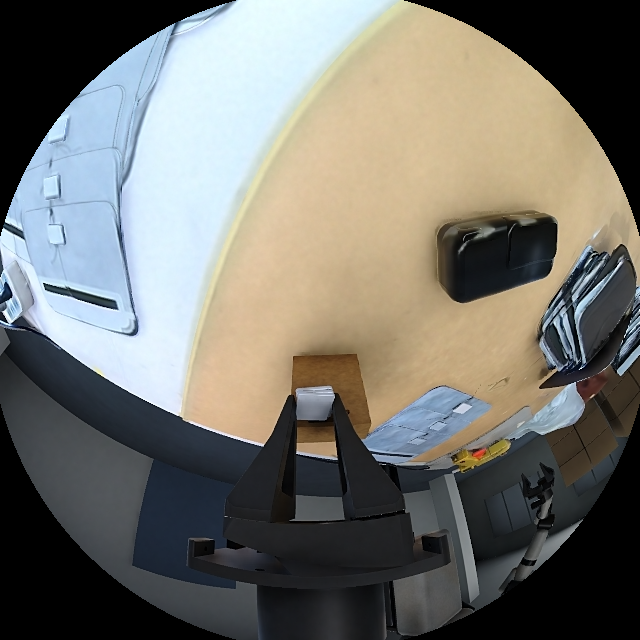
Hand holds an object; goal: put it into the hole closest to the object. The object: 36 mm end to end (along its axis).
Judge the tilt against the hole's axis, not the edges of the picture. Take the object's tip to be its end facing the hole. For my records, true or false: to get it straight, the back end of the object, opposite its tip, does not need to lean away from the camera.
False
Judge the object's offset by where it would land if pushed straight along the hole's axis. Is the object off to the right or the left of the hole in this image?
The left
